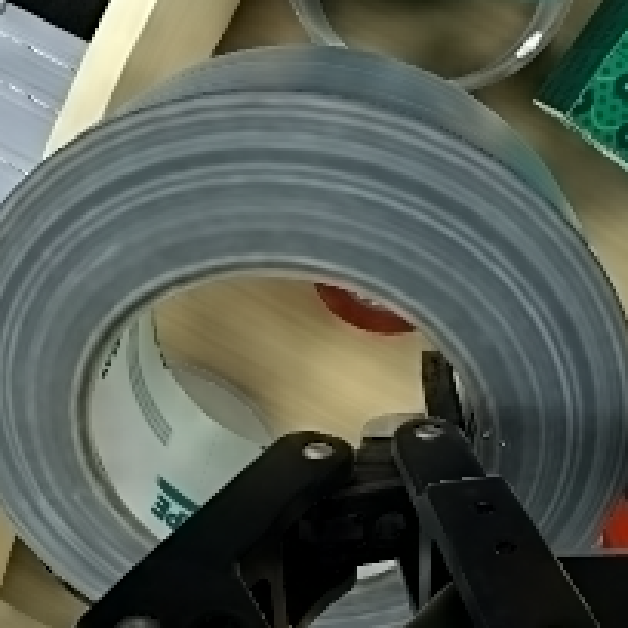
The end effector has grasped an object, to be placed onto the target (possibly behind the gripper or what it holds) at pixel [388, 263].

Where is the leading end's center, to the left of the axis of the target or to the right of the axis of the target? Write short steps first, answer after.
Leading end at [305, 332], target at [388, 263]
Gap along the axis ≈ 74.9 mm
Pushed straight on, it lands at [337, 248]
Its miss has a component of 53.2 px left
Scale that way ≈ 2.98 px/mm
Offset = 53.2 / 2.98 = 17.9 mm
Answer: left
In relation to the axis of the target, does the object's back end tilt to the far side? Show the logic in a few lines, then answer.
If it were straight, the object would be seen about 24° from end-on
It's seen about 30° from end-on
Its back end leans 30 - 24 = 6° to the far side, so its leading end points to the near side
Answer: yes
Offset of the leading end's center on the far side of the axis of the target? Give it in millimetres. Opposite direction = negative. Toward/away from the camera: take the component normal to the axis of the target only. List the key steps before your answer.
Leading end at [305, 332], target at [388, 263]
Gap along the axis ≈ 74.9 mm
Pushed straight on, it lands at [337, 248]
Its miss has a component of 1.5 px to the near side
Scale that way ≈ 2.85 px/mm
Offset = 1.5 / 2.85 = 0.5 mm
Answer: -0.5
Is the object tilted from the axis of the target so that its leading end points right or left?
left
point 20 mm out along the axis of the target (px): [385, 281]
